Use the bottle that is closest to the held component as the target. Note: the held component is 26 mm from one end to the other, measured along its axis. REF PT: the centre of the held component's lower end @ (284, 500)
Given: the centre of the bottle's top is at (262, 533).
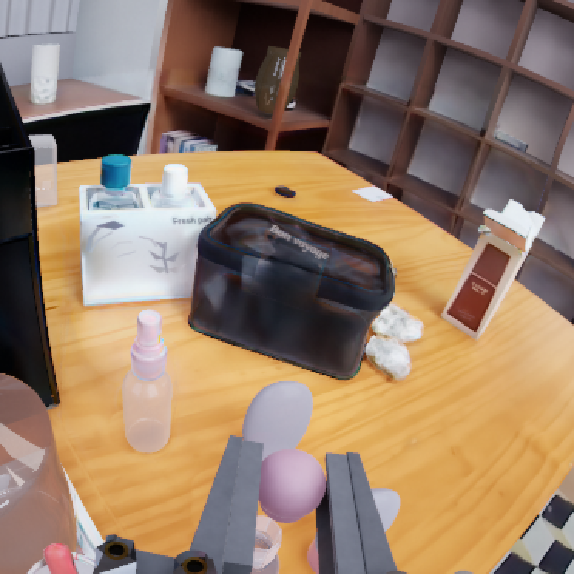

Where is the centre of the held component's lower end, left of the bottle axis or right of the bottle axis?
Right

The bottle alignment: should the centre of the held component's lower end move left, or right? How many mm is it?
Left, 2.9 mm

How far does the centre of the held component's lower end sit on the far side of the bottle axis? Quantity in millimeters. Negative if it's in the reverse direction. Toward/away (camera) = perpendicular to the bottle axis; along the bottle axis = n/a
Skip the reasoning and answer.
1.9

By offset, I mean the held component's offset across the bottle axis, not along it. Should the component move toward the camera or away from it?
toward

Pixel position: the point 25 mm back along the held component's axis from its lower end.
(295, 465)

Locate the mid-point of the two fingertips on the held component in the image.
(290, 472)

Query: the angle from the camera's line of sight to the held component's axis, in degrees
29.6°

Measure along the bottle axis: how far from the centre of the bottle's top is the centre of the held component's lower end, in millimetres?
28.8 mm

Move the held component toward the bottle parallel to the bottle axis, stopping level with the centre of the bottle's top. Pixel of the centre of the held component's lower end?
(269, 532)

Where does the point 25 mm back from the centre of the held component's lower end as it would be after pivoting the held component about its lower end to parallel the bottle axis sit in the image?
(300, 465)

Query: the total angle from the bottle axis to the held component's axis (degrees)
4.0°

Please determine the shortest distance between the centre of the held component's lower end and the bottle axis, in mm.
3.5 mm
